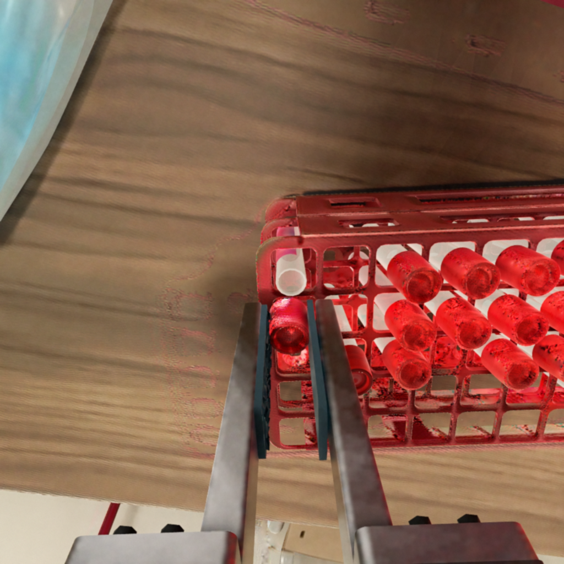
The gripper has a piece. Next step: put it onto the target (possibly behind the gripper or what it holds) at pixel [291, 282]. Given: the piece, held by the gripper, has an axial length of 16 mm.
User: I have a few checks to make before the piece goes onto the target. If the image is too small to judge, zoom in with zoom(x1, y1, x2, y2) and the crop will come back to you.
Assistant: zoom(230, 220, 360, 350)
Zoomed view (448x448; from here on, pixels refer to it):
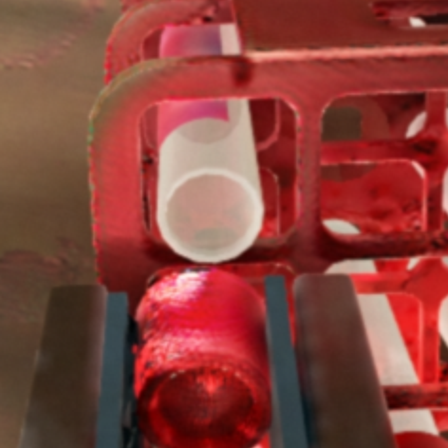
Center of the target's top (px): (210, 215)
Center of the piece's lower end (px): (201, 323)
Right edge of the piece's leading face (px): (268, 321)
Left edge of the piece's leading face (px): (135, 326)
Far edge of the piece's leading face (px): (204, 379)
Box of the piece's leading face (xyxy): [135, 266, 268, 378]
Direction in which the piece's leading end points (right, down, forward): [-0.01, -0.48, 0.88]
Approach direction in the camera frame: [0.00, -0.40, 0.92]
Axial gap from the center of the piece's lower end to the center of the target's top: 2 mm
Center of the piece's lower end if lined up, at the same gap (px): (210, 221)
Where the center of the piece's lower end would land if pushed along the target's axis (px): (201, 317)
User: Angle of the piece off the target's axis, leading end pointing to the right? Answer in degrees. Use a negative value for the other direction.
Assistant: 0
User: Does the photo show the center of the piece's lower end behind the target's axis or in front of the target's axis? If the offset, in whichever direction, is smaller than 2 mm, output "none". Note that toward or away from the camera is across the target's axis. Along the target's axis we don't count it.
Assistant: Behind
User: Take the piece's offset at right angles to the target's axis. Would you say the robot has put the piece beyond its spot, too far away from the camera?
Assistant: Yes
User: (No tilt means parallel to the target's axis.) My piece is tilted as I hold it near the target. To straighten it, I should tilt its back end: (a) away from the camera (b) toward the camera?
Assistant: b
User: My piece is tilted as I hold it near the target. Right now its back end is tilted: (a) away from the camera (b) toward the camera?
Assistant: a
